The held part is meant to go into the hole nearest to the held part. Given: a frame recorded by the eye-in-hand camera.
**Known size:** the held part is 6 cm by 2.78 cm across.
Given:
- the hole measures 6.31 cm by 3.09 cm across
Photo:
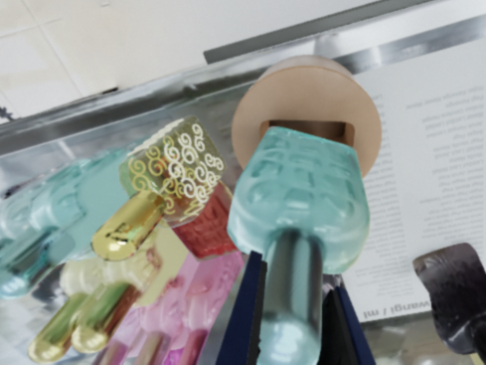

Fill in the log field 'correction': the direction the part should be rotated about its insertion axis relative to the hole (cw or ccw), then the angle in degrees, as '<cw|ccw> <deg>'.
ccw 13.5
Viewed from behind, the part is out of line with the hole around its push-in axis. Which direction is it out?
Clockwise
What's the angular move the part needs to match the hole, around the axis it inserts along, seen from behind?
13.5 degrees counterclockwise
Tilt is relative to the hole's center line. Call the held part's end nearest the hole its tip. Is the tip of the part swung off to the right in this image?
Yes.
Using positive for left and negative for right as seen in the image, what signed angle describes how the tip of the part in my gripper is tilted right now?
-3.9°
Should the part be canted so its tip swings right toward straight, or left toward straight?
Left
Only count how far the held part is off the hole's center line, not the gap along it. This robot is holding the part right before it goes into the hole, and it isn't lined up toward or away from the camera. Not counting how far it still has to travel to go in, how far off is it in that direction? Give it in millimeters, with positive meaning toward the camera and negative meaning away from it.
-6 mm
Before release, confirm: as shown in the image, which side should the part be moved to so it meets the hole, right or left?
Left
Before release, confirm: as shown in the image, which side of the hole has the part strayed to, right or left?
Right
